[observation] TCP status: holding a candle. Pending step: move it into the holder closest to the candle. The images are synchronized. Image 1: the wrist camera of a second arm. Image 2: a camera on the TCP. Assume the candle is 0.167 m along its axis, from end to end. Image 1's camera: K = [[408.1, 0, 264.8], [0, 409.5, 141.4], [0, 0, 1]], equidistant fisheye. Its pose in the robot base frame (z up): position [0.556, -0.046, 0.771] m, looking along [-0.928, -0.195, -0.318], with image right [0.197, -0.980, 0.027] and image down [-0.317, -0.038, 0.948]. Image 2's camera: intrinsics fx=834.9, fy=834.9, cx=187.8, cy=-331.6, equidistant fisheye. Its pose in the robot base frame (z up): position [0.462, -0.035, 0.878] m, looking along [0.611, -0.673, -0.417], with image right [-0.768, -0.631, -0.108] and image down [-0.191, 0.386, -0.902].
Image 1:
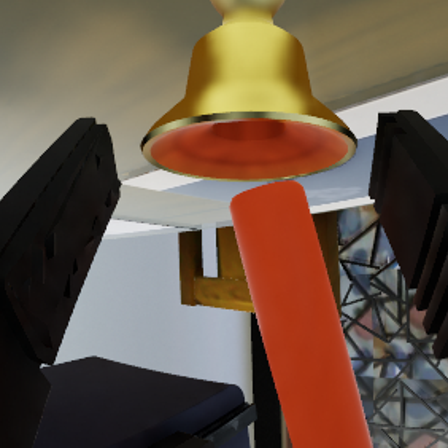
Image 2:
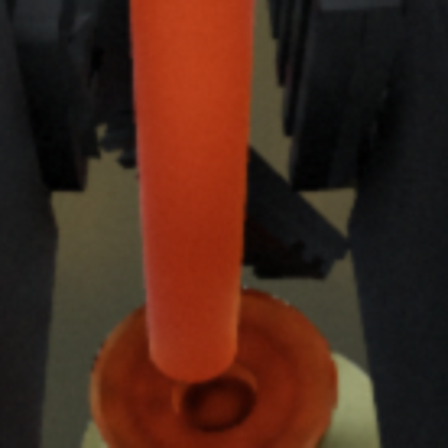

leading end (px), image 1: (265,192)
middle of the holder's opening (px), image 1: (249,157)
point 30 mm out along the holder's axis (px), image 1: (253,347)
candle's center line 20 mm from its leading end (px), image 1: (299,322)
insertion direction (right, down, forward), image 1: [-0.03, -0.95, 0.32]
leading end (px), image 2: (192,351)
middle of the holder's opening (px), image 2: (211,386)
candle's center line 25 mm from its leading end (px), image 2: (192,253)
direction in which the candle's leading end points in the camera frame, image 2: [0.00, 0.97, 0.23]
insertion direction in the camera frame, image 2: [0.11, 0.90, 0.42]
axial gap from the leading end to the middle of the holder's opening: 6.4 mm
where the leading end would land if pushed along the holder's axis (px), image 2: (197,363)
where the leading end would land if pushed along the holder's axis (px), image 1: (263,151)
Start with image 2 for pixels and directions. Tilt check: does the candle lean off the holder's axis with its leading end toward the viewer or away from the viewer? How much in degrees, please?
9 degrees toward
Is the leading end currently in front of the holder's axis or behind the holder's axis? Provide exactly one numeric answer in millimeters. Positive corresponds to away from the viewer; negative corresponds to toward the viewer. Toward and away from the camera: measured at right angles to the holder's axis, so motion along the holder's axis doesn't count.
4.1
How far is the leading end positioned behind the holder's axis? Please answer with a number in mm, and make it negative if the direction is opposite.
4.1
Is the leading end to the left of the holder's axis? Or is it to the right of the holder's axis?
left
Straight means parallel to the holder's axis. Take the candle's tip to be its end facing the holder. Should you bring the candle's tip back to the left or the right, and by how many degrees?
The right, 9°
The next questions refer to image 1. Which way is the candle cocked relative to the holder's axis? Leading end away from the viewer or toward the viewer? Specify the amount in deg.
0 degrees
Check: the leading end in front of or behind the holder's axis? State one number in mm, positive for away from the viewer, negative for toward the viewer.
-3.5
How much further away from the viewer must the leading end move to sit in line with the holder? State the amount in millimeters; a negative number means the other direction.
3.5
